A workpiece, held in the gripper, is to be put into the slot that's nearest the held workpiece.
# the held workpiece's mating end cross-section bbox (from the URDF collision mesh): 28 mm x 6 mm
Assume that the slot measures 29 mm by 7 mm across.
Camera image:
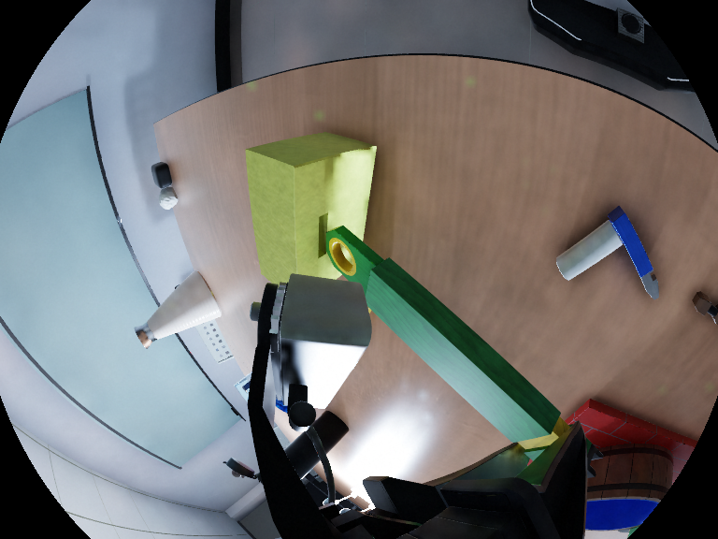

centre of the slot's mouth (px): x=322, y=236
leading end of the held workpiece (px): x=330, y=239
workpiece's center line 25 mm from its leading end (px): x=360, y=267
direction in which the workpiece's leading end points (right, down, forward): [-0.67, -0.62, 0.42]
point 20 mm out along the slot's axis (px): x=349, y=252
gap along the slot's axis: 7 mm
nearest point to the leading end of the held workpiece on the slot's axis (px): x=331, y=241
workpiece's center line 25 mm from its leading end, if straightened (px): x=365, y=260
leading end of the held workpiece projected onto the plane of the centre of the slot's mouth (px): x=320, y=234
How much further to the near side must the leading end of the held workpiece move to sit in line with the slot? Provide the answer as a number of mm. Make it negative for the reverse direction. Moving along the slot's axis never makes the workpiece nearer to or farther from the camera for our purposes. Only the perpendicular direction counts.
-3
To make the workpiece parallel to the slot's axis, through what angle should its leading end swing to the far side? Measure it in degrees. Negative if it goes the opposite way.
-1
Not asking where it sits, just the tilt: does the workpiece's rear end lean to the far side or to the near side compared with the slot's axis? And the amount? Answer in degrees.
1° to the near side
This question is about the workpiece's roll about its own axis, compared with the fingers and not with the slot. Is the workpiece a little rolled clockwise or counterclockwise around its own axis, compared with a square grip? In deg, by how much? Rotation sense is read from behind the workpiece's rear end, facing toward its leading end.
9° counterclockwise
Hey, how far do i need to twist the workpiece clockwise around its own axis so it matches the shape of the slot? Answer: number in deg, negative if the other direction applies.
8
